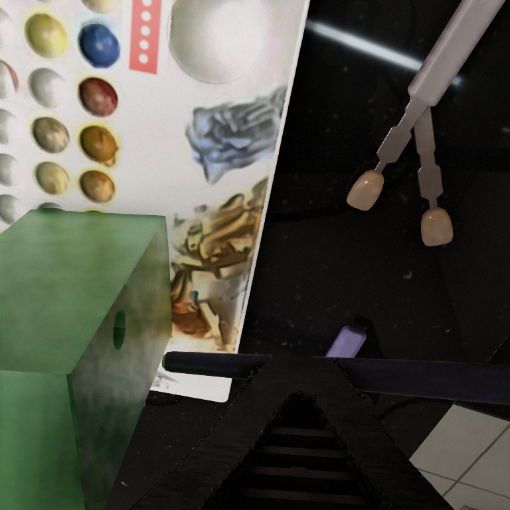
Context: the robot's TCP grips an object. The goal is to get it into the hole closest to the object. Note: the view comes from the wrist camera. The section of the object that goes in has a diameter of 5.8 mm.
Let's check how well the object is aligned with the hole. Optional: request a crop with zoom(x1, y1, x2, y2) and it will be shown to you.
zoom(50, 250, 250, 450)
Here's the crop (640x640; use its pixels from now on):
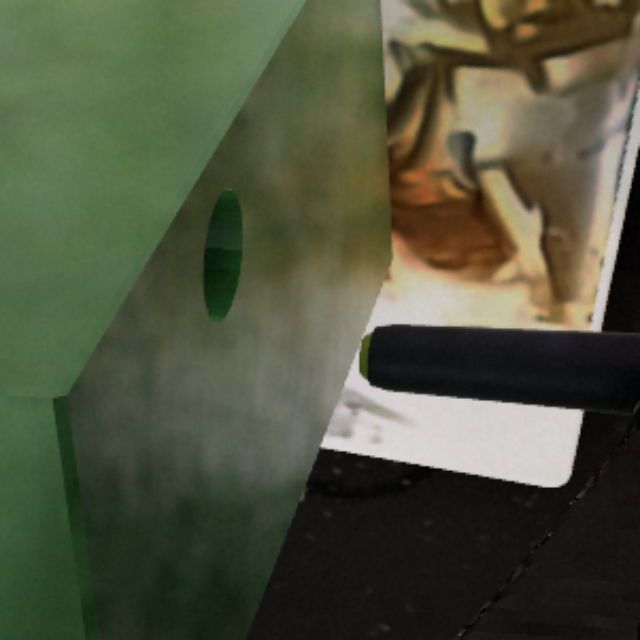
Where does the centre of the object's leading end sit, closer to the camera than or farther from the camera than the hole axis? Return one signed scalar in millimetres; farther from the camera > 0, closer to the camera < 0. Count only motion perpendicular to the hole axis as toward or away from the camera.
7.5
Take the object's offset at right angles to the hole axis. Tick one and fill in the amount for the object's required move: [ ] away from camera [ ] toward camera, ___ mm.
Toward camera, 7.5 mm
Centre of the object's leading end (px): (363, 355)
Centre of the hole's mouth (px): (223, 255)
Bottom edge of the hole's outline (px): (217, 323)
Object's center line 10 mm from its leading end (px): (496, 364)
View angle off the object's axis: 78°
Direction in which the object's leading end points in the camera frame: [-1.00, -0.05, 0.07]
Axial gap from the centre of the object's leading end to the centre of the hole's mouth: 9.1 mm
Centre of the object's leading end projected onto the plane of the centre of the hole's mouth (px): (243, 348)
